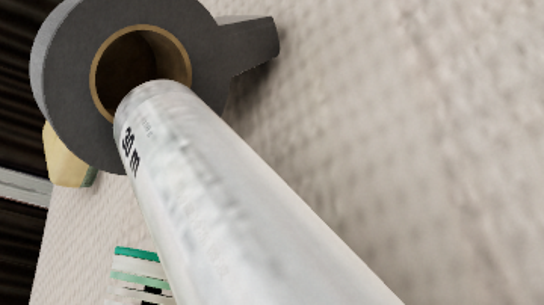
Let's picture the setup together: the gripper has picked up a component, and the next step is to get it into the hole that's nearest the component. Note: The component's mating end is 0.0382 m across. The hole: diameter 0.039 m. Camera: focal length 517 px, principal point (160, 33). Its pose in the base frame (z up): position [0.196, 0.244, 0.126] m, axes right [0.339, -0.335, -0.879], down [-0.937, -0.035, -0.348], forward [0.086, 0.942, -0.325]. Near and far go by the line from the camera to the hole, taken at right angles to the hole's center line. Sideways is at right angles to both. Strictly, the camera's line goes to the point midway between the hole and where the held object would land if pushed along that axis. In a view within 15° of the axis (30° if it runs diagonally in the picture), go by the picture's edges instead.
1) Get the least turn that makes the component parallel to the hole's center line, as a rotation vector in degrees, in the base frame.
[1, 0, 11]
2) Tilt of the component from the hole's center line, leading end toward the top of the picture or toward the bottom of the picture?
Up
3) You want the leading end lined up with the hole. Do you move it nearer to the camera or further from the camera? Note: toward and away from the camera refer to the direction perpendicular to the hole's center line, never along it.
Nearer
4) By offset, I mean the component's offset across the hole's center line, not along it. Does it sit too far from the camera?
Yes.
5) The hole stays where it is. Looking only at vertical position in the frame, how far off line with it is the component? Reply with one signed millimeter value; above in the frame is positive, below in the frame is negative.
-13.1 mm
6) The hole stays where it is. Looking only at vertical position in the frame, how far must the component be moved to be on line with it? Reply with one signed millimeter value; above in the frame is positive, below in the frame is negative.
+13.1 mm
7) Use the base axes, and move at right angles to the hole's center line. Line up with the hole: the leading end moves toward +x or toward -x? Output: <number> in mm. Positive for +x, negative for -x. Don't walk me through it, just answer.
14.5
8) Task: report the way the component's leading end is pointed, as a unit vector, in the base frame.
[0.19, 0.98, -0.02]
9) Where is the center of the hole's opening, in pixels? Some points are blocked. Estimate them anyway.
(142, 78)
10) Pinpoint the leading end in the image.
(158, 122)
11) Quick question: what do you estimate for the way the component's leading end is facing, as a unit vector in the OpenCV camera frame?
[-0.25, -0.21, 0.95]
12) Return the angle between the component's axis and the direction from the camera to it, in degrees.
26°
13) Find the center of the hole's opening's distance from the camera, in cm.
21.0 cm
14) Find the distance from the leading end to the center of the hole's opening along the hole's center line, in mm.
5.1 mm
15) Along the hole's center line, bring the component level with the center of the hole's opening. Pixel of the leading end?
(154, 120)
